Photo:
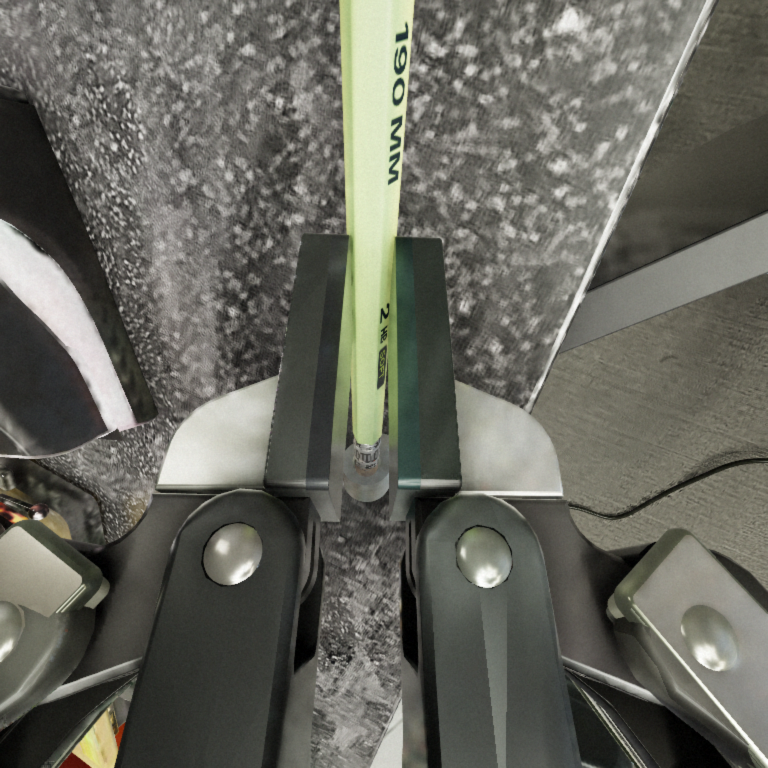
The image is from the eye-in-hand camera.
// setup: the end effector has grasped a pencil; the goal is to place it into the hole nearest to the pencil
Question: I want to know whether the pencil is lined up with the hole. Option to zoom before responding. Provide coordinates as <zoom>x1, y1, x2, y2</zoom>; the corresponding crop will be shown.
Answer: <zoom>320, 390, 490, 560</zoom>
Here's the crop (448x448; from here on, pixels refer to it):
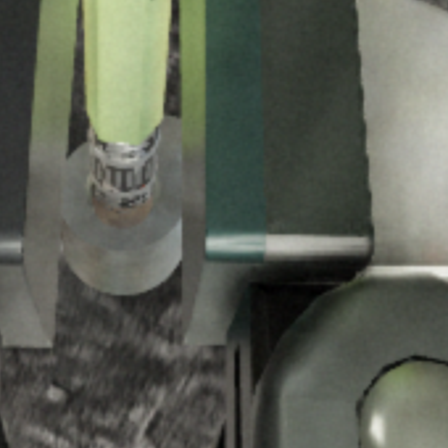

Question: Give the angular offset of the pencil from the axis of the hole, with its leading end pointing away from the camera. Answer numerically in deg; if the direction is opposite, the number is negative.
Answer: -1

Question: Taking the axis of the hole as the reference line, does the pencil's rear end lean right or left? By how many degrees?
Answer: 1 deg right

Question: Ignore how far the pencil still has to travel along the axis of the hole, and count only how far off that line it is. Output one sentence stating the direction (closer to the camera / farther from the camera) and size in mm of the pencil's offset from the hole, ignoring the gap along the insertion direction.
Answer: The pencil is 9 mm closer to the camera.
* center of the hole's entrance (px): [122, 189]
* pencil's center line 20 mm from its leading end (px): [124, 110]
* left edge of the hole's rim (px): [85, 190]
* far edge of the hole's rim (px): [121, 155]
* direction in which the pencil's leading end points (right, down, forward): [-0.04, 0.62, 0.78]
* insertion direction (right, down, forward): [-0.02, 0.60, 0.80]
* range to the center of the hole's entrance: 14.3 cm
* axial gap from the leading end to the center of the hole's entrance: 16 mm
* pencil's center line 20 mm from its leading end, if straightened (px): [120, 113]
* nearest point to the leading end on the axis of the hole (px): [121, 129]
